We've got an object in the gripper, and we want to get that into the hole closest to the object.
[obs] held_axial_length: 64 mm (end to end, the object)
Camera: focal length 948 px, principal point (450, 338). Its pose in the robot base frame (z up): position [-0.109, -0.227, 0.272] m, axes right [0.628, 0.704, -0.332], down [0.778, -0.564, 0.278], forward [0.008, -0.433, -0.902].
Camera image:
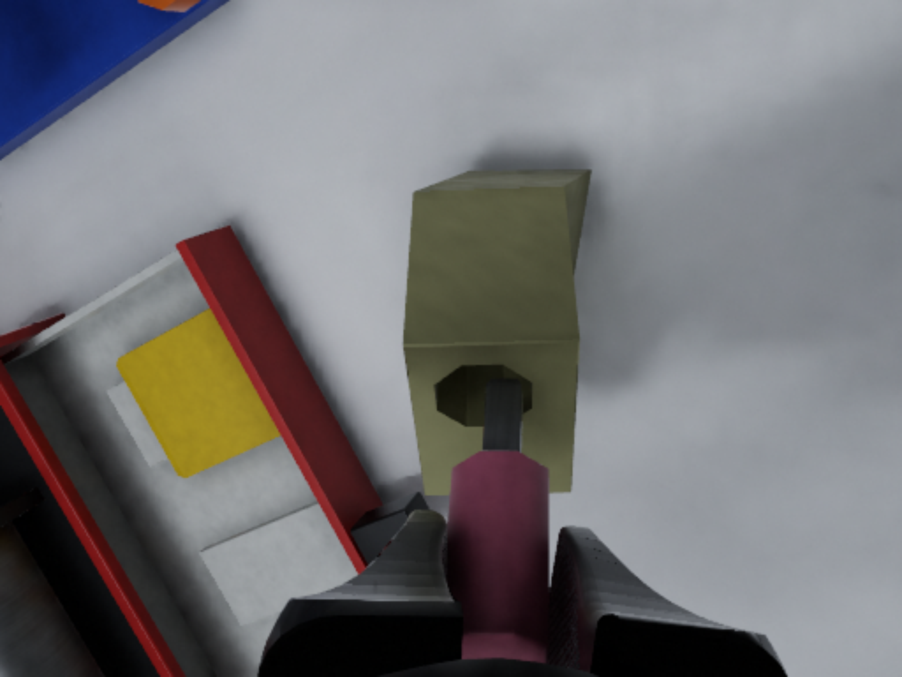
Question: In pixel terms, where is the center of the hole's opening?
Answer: (483, 396)
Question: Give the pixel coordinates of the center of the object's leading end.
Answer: (504, 385)
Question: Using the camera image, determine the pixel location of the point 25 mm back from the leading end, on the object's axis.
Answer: (501, 478)
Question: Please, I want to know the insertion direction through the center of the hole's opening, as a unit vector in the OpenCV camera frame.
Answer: [0.02, -0.73, 0.68]
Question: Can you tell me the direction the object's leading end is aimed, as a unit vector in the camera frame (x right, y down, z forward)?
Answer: [0.07, -0.75, 0.66]
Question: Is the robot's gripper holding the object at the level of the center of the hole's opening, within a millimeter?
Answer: yes
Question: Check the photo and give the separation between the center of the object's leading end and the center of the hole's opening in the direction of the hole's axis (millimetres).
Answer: 0.2 mm
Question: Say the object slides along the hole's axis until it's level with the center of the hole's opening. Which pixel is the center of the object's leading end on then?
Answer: (504, 385)
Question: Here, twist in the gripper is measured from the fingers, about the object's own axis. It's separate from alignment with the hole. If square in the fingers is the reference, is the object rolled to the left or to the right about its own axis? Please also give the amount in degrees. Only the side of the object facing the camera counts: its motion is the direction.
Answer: left, 7°
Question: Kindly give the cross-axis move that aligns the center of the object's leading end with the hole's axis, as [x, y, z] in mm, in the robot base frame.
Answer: [-0.7, -6.3, -0.5]
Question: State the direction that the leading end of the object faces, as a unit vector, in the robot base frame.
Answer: [-0.53, 0.18, -0.83]
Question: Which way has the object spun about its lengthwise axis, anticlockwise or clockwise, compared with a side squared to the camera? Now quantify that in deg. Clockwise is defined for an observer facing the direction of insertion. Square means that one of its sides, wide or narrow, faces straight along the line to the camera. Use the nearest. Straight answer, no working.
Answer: anticlockwise, 4°
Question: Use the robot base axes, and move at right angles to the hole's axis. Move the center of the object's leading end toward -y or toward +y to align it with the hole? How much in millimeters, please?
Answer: -y, 6.3 mm
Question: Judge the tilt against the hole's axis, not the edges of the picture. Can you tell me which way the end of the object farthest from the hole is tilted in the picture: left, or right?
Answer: Left
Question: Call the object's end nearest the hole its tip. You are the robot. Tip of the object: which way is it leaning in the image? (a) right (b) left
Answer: a
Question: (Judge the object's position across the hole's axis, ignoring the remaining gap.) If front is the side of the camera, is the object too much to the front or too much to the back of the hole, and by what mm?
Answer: Too much to the front, 4.1 mm.
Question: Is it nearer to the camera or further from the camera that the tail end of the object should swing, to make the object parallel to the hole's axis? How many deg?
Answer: nearer, 1°
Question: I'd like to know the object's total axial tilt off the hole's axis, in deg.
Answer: 3°
